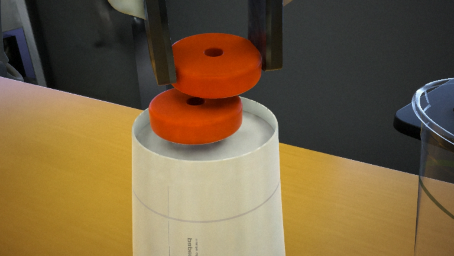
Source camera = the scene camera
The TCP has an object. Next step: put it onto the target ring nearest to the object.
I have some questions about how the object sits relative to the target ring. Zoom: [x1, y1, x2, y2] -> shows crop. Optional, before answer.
[120, 0, 330, 210]
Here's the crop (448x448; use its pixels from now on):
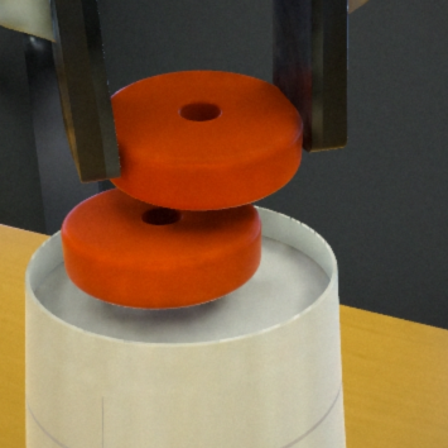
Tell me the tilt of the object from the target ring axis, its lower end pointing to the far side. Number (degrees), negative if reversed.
9.8
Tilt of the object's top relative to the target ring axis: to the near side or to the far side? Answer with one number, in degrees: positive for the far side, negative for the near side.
-9.8
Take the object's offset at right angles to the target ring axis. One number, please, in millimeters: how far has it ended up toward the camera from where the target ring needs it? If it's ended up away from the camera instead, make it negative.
-5.3 mm
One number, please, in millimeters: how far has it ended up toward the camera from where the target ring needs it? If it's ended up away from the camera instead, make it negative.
-5.3 mm
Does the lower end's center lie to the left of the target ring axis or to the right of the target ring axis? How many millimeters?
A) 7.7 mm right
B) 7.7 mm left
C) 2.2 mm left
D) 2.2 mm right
A
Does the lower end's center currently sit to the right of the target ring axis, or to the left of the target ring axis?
right
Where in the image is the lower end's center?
(201, 158)
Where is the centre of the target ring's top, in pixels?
(161, 215)
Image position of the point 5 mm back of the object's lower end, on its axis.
(200, 134)
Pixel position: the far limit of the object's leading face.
(197, 112)
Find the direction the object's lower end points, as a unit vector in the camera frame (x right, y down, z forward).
[0.00, 0.79, 0.62]
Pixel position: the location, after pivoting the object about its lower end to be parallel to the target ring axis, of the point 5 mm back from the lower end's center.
(200, 133)
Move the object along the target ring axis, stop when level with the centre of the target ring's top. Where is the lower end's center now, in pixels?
(202, 202)
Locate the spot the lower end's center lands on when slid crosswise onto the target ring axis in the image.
(159, 170)
